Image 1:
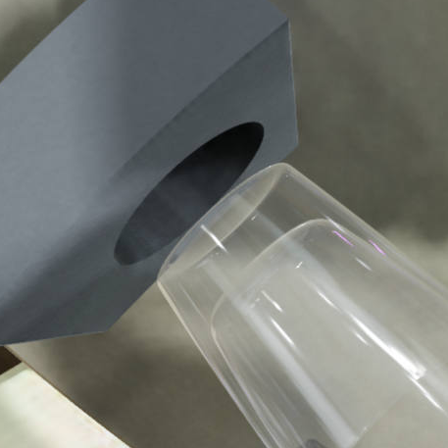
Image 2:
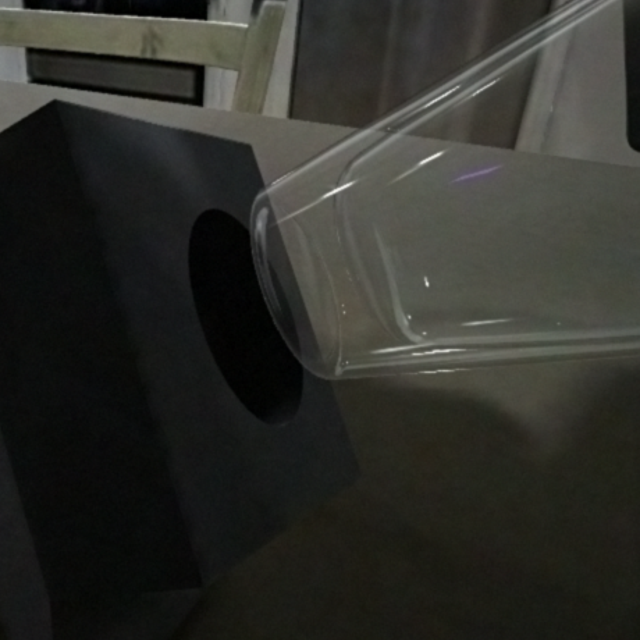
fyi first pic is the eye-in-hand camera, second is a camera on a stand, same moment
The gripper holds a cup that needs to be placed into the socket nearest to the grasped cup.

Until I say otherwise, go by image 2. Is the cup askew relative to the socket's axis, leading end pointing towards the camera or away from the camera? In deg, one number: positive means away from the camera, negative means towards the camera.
+0.5

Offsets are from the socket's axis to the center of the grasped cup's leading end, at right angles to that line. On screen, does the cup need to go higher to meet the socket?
No

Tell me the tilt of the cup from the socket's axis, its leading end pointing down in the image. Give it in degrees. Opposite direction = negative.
-0.8
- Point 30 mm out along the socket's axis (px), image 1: [259, 268]
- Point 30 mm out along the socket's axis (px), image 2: [371, 275]
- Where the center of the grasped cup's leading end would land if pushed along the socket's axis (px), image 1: [190, 190]
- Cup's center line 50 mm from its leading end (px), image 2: [536, 205]
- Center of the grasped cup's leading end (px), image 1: [221, 223]
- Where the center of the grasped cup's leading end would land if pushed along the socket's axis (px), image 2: [246, 299]

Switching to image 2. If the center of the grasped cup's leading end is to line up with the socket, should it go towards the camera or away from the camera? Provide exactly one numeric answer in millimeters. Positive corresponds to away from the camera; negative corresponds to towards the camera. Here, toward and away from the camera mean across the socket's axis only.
-1.4

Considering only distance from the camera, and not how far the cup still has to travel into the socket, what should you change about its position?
Move it closer to the camera
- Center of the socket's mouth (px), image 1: [190, 195]
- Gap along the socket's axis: 13.4 mm
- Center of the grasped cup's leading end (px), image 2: [297, 282]
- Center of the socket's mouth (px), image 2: [249, 315]
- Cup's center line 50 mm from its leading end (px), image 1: [341, 351]
